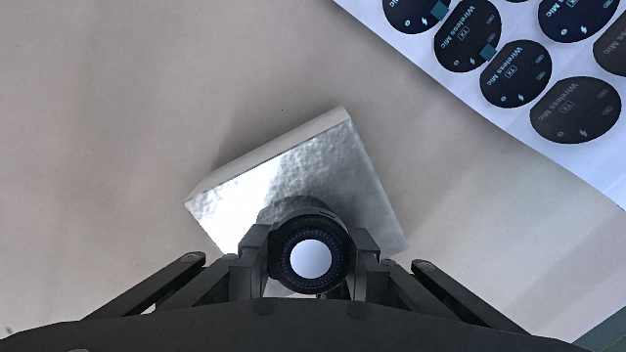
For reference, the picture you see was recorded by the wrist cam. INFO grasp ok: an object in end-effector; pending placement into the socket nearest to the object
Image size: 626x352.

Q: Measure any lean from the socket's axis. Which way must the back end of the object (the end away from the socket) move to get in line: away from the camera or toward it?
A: Away from the camera
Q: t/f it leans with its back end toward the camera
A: true
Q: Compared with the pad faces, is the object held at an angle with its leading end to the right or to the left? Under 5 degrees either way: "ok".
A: ok
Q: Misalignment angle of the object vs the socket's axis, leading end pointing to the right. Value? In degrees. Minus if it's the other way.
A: 0
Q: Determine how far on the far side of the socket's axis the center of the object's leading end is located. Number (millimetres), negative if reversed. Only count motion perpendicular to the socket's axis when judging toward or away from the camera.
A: 1.2
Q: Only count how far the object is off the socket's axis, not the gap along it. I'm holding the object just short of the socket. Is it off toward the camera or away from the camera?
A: It's off away from the camera.
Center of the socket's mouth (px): (297, 230)
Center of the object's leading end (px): (308, 244)
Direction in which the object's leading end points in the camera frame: [-0.01, -0.15, 0.99]
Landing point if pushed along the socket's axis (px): (308, 233)
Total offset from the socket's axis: 4.7 mm
